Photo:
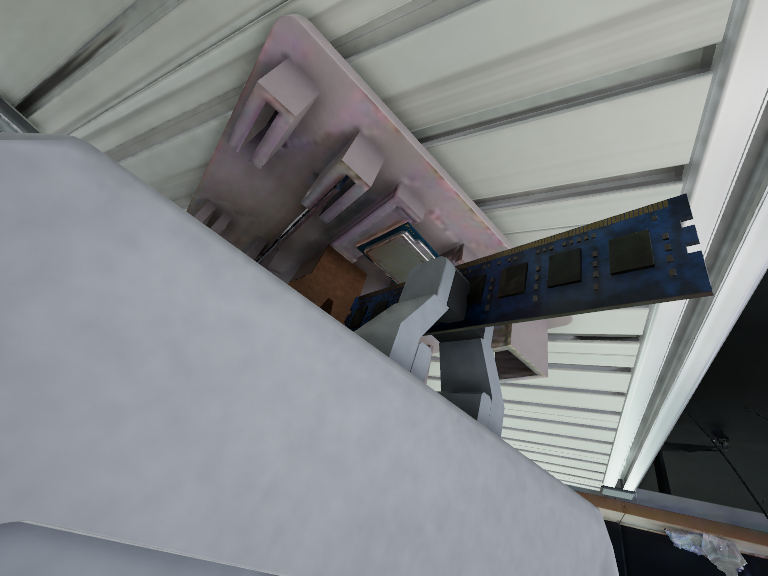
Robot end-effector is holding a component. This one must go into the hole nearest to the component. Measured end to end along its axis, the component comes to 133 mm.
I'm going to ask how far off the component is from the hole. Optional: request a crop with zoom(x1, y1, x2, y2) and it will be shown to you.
zoom(220, 200, 510, 490)
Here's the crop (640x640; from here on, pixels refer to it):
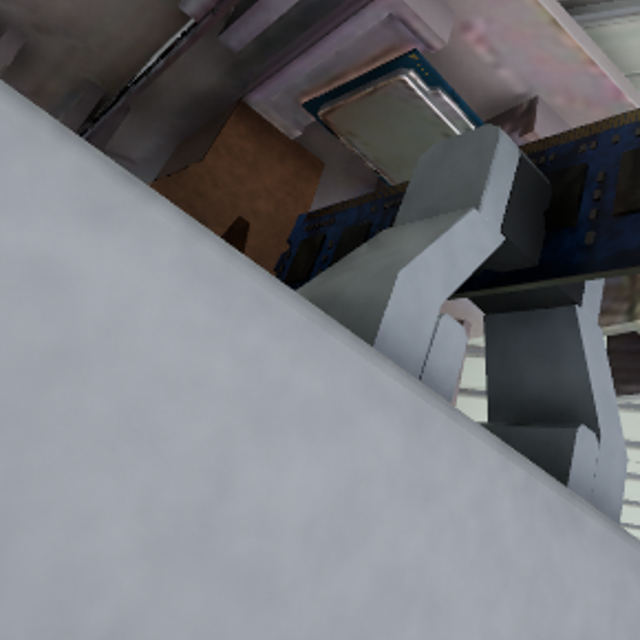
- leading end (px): (276, 268)
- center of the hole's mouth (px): (218, 275)
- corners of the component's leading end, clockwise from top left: (298, 215), (302, 218), (253, 326), (249, 323)
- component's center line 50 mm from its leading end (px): (435, 231)
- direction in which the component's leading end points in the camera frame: [-0.66, 0.21, 0.72]
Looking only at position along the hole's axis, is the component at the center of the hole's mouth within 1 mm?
no
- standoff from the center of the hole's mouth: 19.5 mm
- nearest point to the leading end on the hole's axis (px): (261, 256)
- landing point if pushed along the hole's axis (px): (233, 286)
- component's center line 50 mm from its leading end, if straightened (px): (431, 205)
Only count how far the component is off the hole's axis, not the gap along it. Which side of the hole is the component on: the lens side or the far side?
the far side
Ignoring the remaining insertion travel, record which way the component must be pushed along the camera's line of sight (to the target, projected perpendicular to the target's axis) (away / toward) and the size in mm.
Toward, 2.8 mm
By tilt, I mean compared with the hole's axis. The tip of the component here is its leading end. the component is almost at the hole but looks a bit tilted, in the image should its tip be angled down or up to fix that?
its tip should be angled down.
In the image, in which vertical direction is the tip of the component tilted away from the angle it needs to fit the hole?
Up
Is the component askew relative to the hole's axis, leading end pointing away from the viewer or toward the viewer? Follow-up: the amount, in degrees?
away, 2°
